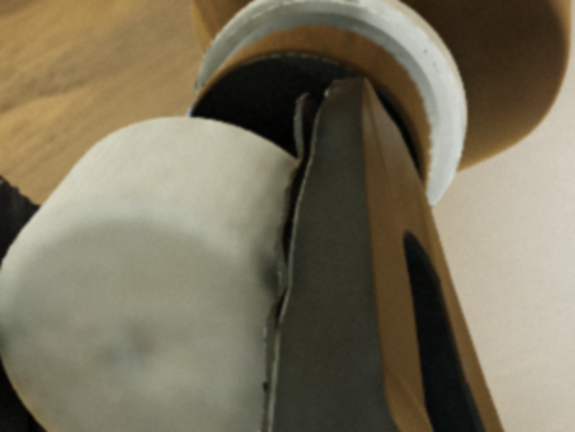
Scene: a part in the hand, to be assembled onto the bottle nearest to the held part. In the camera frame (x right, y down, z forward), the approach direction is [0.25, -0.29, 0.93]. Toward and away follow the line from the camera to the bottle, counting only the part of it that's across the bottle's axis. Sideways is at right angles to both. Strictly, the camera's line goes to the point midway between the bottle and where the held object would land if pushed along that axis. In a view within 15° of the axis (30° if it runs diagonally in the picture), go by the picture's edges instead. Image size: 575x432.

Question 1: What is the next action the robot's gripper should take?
Swing the part's tail end 5 degrees toward the camera, pivoting on its leading end. Move the part 3.6 mm right and 8.7 mm toward the camera. Then slide it straight on.

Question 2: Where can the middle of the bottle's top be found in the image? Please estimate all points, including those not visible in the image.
(298, 171)

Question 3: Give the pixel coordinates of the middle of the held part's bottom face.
(204, 262)

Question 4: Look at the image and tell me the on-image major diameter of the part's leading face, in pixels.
322 px

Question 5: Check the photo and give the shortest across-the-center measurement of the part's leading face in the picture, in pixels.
262 px

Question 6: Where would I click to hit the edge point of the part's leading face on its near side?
(271, 140)

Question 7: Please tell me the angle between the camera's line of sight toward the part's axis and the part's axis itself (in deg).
36 degrees

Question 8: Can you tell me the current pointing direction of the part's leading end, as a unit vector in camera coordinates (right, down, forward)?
[0.28, -0.36, 0.89]

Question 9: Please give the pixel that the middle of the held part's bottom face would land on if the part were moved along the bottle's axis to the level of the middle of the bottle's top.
(228, 221)

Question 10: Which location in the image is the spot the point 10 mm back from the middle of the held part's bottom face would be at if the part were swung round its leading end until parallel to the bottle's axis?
(173, 313)
